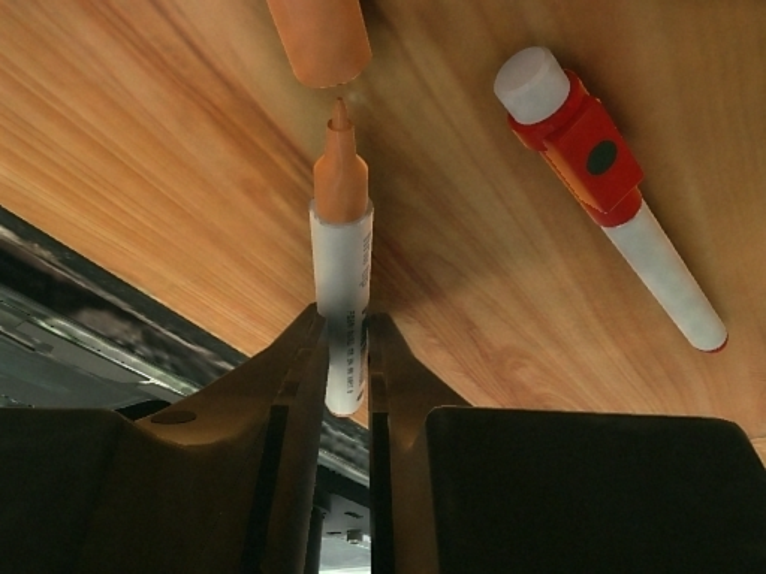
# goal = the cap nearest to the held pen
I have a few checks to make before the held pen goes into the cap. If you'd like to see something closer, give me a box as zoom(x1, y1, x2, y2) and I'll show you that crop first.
zoom(250, 0, 520, 270)
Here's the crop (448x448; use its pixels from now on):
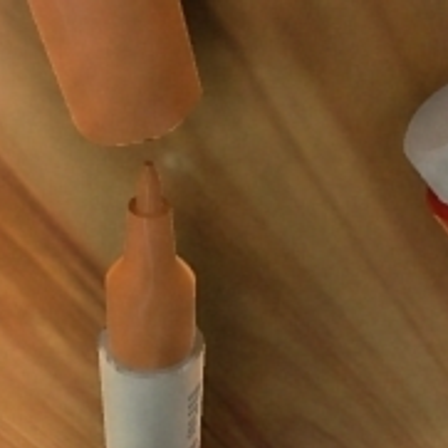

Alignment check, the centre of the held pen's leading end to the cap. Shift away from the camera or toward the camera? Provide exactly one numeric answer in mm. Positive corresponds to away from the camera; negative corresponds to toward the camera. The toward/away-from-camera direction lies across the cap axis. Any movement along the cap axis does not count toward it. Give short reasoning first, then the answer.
Leading end at (148,163), cap at (138,108)
Gap along the axis ≈ 4.7 mm
Pushed straight in, it lands at (135,121)
Its miss has a component of 11.7 px toward the camera
Scale that way ≈ 5.7 px/mm
Offset = 11.7 / 5.7 = 2.1 mm
Answer: 2.1

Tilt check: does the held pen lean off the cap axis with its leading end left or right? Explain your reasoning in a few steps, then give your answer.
Leading end at (148,163)
30 mm back along its center line: (151,373)
If it were straight, that would be at (214,365)
The difference has a component of 61.8 px left
At about 7.97 px/mm, that's 61.8 / 7.97 = 7.8 mm
Its back end leans asin(7.8 / 30) = 15° that way, so its leading end points right
Answer: Right

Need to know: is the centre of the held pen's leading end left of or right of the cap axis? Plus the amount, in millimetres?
0.6 mm left

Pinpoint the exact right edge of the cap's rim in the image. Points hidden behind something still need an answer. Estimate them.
(192,90)

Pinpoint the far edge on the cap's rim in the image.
(129,80)

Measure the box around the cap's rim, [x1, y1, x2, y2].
[84, 75, 193, 143]

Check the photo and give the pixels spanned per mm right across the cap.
10.4

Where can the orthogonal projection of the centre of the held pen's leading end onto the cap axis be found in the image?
(151,149)
